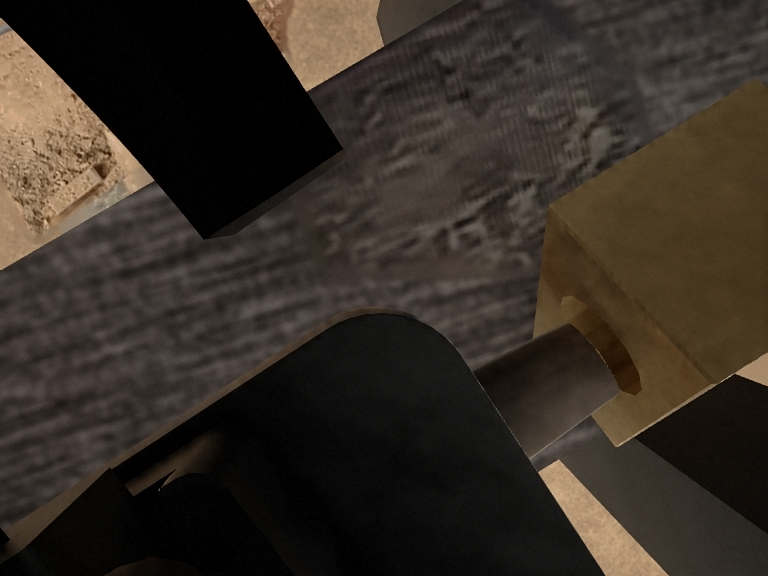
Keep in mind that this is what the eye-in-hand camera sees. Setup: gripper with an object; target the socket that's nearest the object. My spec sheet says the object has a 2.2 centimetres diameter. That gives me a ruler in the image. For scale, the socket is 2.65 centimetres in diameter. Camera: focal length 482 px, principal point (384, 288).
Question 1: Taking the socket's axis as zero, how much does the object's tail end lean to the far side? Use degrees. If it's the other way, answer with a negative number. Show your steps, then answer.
If it were straight, the object would be seen about 73° from end-on
It's seen about 79° from end-on
Its tail end leans 79 - 73 = 6° to the far side, so its leading end points to the near side
Final answer: +6

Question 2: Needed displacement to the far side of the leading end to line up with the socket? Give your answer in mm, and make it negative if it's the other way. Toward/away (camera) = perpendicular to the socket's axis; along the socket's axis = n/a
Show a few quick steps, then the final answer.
Leading end at (599, 352), socket at (597, 344)
Gap along the axis ≈ 3.1 mm
Pushed straight in, it lands at (611, 344)
Its miss has a component of 11.1 px to the near side
Scale that way ≈ 1.48 px/mm
Offset = 11.1 / 1.48 = 7.5 mm
Final answer: +7.5

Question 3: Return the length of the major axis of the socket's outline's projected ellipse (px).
122 px

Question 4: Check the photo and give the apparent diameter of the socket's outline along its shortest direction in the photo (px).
36 px

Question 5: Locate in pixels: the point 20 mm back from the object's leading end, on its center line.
(518, 401)

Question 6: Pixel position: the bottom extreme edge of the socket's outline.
(636, 395)

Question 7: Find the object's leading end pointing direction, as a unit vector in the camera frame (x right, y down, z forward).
[0.83, -0.55, -0.09]

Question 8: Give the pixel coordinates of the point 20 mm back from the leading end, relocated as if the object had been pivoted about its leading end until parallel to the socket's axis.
(519, 402)
